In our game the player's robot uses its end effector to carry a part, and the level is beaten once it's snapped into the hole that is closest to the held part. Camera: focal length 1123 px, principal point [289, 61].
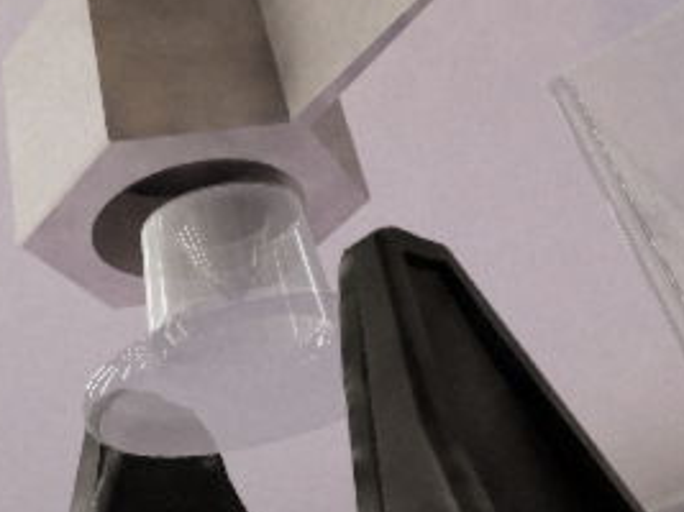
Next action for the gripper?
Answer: Tilt the part's back end 5° to the near side, pivoting on its leading end. Shift the part 2.7 mm left and 4.2 mm to the far side. Then slide it straight in.

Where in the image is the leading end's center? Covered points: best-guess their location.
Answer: [221, 222]

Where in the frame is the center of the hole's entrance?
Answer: [200, 223]

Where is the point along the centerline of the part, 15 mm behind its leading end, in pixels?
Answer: [246, 336]

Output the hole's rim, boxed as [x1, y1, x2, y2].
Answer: [91, 158, 305, 279]

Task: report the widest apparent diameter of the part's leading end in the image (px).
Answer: 163

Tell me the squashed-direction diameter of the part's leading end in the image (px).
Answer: 73

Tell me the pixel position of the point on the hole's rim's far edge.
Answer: [211, 274]

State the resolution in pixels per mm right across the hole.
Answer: 7.9

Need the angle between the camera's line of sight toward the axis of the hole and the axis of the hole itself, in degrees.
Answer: 59

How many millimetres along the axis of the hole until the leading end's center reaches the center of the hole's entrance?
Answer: 3.1 mm

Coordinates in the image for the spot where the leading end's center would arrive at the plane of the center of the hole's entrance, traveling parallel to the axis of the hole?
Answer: [217, 201]

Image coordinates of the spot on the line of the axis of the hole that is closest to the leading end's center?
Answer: [204, 243]
